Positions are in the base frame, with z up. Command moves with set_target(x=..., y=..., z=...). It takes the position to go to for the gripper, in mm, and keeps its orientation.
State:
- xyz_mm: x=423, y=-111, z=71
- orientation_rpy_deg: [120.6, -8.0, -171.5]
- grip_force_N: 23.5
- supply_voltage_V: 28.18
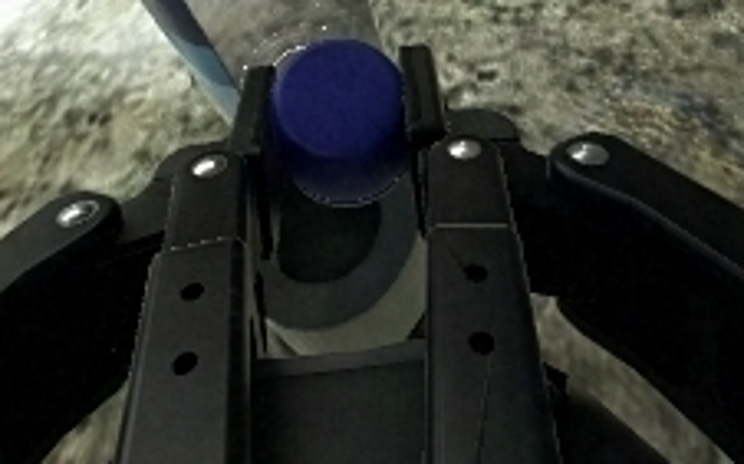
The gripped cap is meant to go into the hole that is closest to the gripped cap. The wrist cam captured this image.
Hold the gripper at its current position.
set_target(x=423, y=-111, z=71)
